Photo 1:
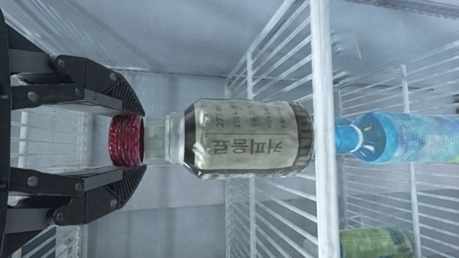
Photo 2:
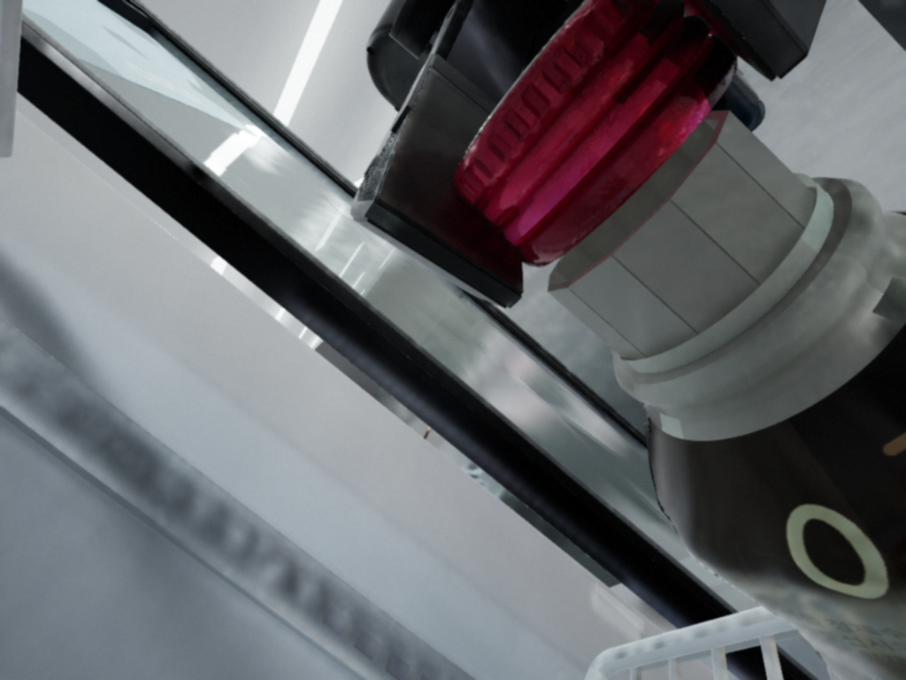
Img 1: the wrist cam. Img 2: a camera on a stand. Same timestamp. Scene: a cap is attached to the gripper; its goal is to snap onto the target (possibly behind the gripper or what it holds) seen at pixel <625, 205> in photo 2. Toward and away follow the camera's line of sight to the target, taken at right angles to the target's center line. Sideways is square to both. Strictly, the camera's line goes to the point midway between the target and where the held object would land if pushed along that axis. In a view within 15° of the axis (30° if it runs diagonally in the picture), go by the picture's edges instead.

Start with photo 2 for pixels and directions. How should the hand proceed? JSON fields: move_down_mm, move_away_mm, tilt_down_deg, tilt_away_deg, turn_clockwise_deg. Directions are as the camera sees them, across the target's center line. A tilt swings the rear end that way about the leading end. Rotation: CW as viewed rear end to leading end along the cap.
{"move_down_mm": 2.7, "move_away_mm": -2.9, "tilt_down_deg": 1, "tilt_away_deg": -1, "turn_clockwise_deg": 0}
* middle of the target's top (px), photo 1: (146, 137)
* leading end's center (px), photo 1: (142, 140)
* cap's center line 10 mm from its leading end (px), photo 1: (127, 140)
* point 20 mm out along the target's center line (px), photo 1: (118, 137)
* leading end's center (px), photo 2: (624, 176)
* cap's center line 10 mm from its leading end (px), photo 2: (575, 128)
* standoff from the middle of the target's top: 2.6 mm
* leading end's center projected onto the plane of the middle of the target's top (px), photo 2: (637, 188)
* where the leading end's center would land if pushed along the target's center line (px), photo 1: (146, 140)

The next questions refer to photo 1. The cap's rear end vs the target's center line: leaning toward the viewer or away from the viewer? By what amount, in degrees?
1° toward
